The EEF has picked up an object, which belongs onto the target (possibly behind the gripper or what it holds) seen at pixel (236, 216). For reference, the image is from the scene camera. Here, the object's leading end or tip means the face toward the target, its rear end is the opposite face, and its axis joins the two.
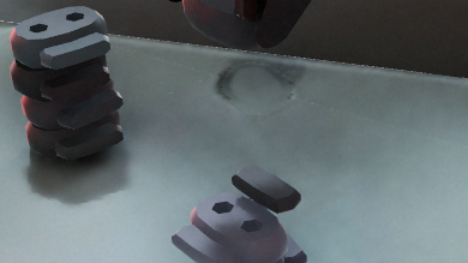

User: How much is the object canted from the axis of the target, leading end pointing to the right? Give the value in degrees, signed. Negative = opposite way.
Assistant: 0
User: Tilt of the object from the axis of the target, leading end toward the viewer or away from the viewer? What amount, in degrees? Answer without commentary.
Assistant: Away, 1°
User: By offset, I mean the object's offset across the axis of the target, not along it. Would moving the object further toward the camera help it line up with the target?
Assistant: Yes
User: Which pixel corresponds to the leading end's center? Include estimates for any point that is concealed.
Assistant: (233, 27)
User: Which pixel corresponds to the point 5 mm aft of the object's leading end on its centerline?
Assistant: (232, 4)
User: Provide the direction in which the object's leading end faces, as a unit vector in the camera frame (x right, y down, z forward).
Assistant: [0.03, 0.81, 0.58]
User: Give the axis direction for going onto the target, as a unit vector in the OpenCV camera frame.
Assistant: [0.03, 0.82, 0.57]
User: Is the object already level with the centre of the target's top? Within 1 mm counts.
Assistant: No
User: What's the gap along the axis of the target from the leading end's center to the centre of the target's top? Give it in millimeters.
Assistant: 34.8 mm
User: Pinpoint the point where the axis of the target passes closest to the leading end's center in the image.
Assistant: (223, 60)
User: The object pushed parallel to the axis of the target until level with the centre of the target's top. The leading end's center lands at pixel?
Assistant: (246, 180)
